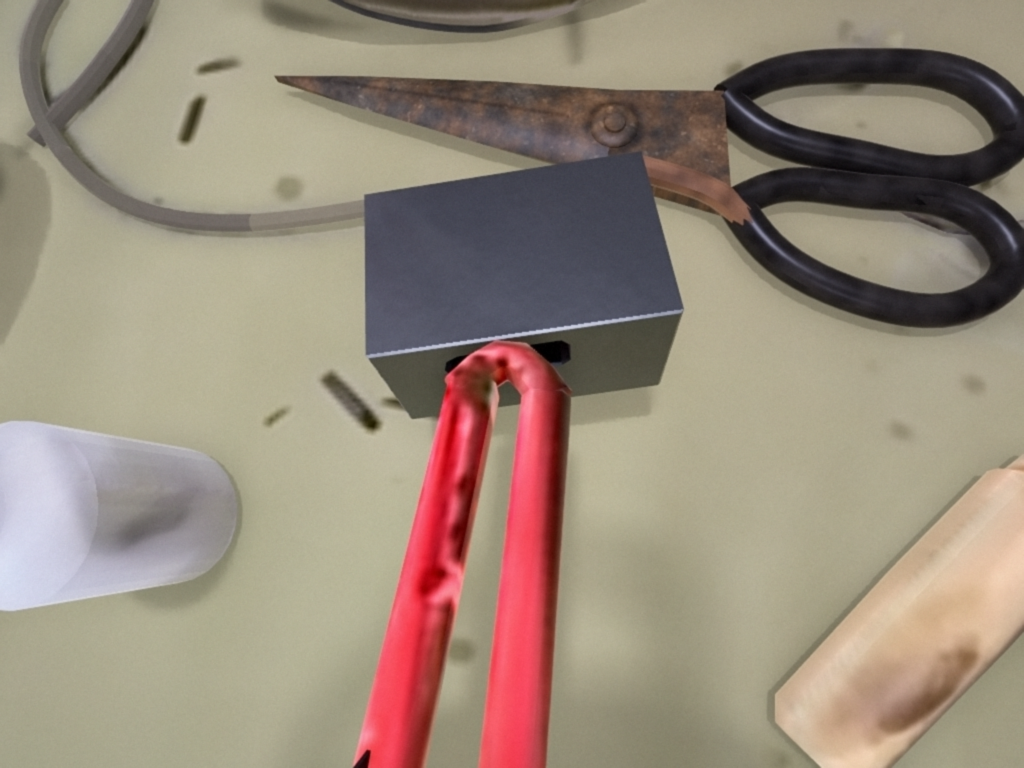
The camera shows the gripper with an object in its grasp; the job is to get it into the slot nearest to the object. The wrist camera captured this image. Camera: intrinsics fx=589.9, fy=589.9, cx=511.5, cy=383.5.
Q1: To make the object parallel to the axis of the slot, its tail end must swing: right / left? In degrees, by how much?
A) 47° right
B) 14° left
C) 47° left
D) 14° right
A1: D
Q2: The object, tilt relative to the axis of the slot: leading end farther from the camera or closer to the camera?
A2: Farther
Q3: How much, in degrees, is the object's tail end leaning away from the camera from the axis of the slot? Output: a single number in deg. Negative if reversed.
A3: -5
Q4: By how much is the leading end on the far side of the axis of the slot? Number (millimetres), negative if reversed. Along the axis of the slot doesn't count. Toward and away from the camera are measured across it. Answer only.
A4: -8.9
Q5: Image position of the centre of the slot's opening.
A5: [507, 361]
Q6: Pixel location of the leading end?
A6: [512, 344]
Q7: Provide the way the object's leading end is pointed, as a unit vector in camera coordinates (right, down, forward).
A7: [0.14, -0.87, 0.47]
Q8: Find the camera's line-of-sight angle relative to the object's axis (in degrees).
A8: 58°
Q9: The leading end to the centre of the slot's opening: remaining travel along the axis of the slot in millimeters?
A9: 1.4 mm
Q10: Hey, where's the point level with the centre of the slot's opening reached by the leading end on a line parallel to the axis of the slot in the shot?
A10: [511, 337]
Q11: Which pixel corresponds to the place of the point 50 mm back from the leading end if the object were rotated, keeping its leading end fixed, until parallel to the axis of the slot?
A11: [551, 653]
